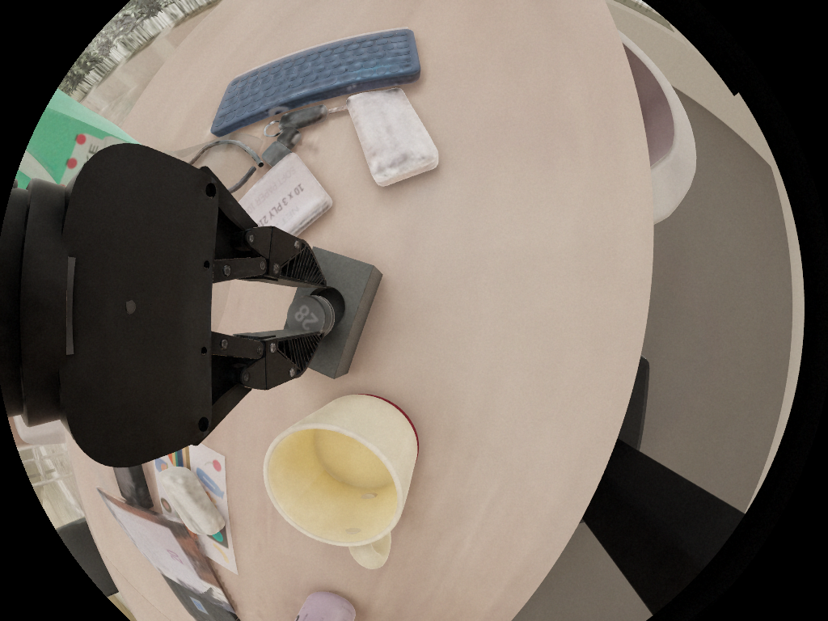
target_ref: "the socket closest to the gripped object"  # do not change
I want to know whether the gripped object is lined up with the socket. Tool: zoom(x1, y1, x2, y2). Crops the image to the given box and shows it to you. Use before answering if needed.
zoom(260, 260, 390, 390)
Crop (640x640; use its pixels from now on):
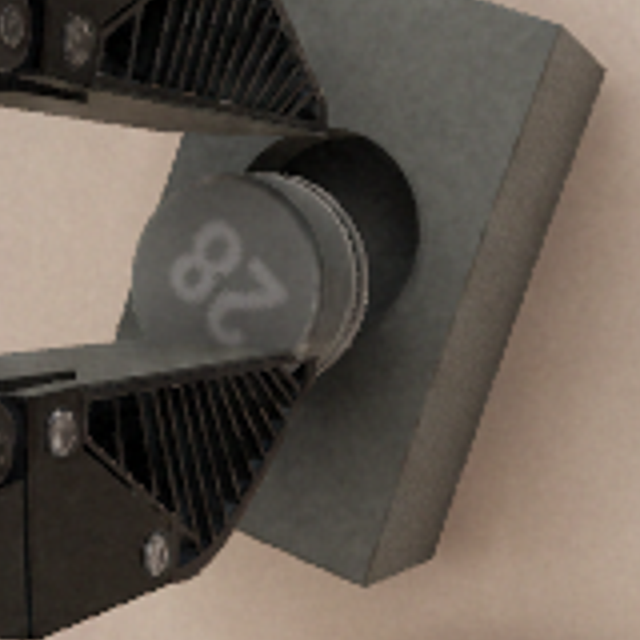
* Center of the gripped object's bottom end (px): [271, 280]
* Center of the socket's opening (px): [318, 233]
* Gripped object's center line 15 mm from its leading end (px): [228, 282]
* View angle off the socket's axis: 23.2°
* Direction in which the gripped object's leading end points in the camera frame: [0.07, 0.00, 1.00]
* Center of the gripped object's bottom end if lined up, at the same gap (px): [292, 227]

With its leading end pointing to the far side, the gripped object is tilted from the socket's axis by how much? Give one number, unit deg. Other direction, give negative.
1.8

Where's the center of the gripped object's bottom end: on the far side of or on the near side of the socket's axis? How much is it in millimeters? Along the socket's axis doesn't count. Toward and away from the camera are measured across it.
Far side, 1.9 mm

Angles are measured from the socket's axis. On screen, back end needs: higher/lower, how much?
Higher, 4.1°

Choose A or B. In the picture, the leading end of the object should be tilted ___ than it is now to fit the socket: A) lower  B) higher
A
